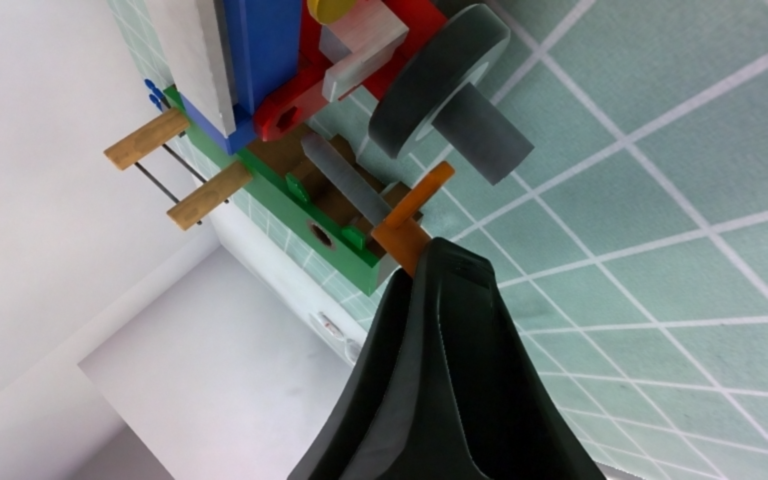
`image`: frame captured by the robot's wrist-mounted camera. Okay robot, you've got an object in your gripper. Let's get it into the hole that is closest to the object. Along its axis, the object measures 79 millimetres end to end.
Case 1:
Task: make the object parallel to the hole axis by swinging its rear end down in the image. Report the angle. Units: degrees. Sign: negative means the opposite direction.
-1
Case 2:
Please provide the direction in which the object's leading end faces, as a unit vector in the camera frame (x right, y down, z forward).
[-0.69, -0.72, 0.02]
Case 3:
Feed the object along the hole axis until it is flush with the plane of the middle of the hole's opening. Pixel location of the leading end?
(293, 124)
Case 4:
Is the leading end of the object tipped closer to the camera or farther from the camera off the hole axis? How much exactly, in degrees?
Farther, 1°
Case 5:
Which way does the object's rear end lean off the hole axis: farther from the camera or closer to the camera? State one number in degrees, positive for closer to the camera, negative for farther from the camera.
1
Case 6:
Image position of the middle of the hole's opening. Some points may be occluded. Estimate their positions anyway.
(288, 119)
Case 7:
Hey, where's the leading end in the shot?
(305, 136)
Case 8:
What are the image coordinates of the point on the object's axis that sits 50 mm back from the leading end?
(412, 248)
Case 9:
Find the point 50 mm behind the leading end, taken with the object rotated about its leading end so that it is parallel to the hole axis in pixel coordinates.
(415, 245)
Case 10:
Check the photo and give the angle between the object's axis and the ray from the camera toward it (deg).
71°
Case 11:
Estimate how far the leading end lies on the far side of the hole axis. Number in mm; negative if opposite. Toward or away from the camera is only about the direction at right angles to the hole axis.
6.1
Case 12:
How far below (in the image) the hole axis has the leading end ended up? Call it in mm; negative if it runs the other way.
0.0
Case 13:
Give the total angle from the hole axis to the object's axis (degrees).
2°
